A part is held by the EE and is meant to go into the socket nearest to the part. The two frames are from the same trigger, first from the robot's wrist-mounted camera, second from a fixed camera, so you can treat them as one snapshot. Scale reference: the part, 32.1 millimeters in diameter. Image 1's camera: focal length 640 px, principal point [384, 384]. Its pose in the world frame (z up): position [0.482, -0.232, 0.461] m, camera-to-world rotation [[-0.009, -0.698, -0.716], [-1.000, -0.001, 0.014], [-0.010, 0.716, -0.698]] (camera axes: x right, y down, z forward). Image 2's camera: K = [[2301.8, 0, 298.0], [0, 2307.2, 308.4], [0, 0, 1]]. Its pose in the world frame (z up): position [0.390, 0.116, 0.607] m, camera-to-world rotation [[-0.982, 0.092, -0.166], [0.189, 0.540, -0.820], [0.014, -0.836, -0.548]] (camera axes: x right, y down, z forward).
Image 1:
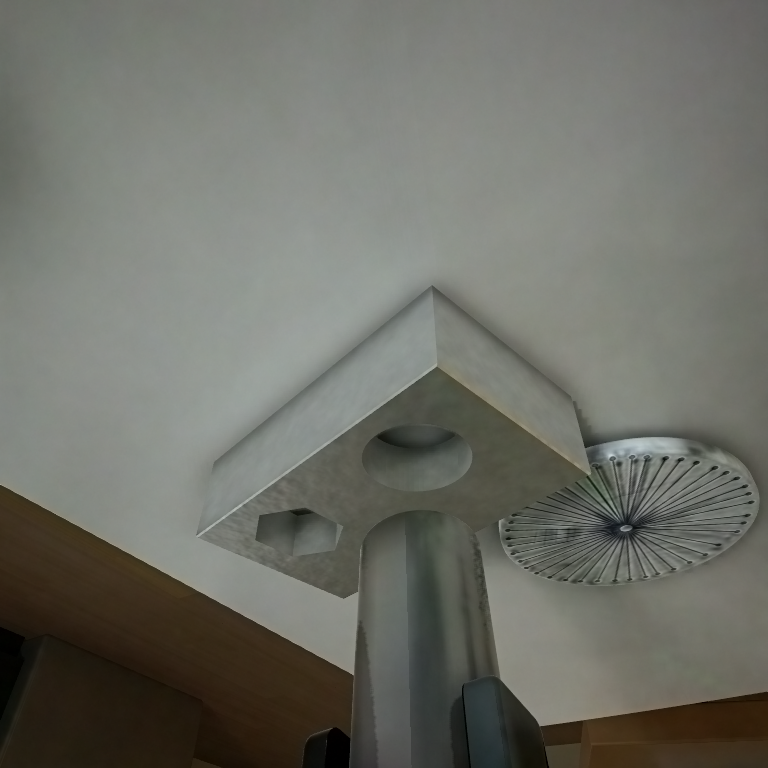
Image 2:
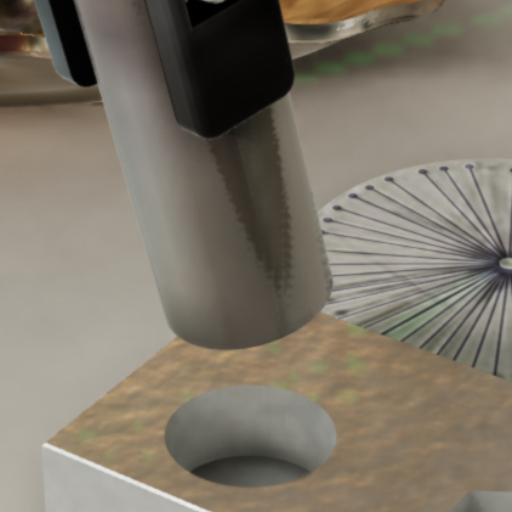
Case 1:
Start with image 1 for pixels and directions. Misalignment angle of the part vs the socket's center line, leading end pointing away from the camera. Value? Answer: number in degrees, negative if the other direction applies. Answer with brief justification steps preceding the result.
If it were straight, the part would be seen about 60° from end-on
It's seen about 48° from end-on
Its tail end leans 60 - 48 = 12° toward the camera, so its leading end points away from the camera
Answer: +12
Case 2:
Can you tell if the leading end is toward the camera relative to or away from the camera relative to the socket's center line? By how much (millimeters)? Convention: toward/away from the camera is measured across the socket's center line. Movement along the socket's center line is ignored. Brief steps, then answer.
Image 1: leading end at [420, 551], socket at [416, 459]
Image 2: leading end at [249, 299], socket at [250, 434]
Let g be the gap along the axis, d the offset away from image 1's camera, and s the offset to the right in image 1
s ≈ 0.1 mm
In image 1 it looks 24.6 mm out along the axis: 0.79 g + 0.61 d = 24.6
In image 2 it looks -0.3 mm across the axis (right is positive): 0.98 d - 0.22 s = -0.3
Solving: g = 31.4 mm, d = -0.3 mm
Answer: 0.3 mm toward
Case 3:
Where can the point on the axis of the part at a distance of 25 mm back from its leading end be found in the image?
[424, 633]
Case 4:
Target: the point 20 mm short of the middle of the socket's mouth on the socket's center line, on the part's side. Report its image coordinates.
[418, 516]
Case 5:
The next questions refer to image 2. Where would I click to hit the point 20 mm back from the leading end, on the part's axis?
[226, 210]
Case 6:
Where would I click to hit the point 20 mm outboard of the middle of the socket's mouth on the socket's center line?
[250, 349]
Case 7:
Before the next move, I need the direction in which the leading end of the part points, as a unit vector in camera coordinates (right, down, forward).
[0.20, 0.80, 0.57]
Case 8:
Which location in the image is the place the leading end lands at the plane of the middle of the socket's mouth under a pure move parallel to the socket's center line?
[248, 434]
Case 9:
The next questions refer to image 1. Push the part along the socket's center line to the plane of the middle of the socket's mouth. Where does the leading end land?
[417, 458]
